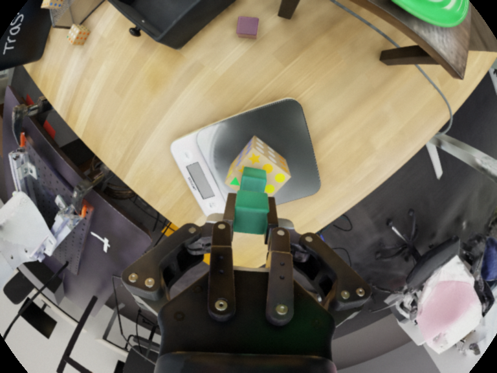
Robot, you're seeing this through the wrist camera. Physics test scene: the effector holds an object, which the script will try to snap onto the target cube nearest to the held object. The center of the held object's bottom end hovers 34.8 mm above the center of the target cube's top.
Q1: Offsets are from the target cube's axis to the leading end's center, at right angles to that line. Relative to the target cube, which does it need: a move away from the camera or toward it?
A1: away
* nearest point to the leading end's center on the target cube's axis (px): (250, 208)
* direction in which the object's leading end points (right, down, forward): [0.03, -0.50, 0.86]
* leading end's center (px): (250, 203)
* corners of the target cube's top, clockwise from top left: (242, 175), (267, 180), (261, 201), (238, 197)
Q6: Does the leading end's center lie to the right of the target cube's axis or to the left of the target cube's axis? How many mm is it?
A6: 0.4 mm left
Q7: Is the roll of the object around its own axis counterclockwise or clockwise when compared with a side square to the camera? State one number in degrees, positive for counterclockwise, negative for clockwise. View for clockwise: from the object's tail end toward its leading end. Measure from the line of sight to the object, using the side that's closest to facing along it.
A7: -6
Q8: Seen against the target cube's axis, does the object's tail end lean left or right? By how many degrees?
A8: 2° right
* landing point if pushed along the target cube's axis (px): (252, 184)
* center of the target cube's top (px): (252, 188)
